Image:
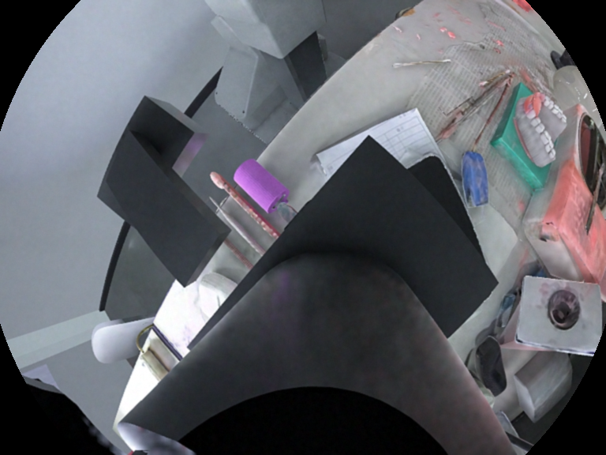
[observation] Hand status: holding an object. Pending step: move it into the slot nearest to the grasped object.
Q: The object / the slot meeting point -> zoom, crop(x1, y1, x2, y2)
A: crop(220, 150, 320, 250)
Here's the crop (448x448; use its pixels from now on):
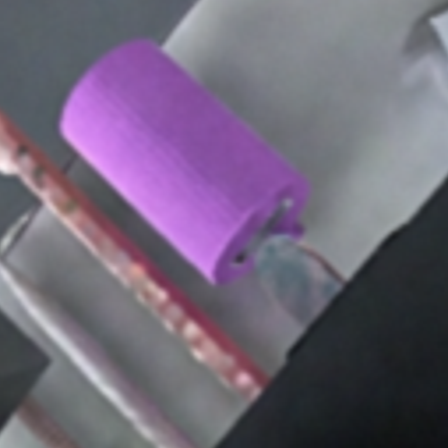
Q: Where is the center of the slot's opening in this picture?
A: (262, 233)
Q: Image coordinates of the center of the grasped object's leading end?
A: (259, 243)
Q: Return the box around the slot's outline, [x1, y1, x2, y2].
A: [231, 201, 292, 264]
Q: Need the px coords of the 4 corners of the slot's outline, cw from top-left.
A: (283, 201), (292, 203), (241, 264), (231, 263)
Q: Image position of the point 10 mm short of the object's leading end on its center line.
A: (300, 281)
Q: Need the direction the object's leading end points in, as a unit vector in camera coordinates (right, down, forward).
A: [-0.72, -0.68, 0.14]
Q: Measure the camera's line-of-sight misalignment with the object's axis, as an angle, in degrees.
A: 73°
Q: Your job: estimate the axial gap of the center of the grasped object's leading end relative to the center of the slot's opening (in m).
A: 0.002 m
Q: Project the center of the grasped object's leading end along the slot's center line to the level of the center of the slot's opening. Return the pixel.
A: (249, 234)
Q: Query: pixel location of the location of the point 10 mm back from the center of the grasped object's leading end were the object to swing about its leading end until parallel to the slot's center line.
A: (300, 281)
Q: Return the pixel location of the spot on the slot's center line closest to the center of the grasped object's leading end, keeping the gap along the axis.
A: (271, 242)
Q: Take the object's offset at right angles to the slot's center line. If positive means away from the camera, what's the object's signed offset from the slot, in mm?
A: -5 mm
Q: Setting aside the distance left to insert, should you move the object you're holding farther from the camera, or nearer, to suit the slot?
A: Farther
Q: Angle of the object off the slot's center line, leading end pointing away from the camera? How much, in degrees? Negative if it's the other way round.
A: 0
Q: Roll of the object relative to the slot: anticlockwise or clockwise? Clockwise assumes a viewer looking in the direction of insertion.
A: Anticlockwise
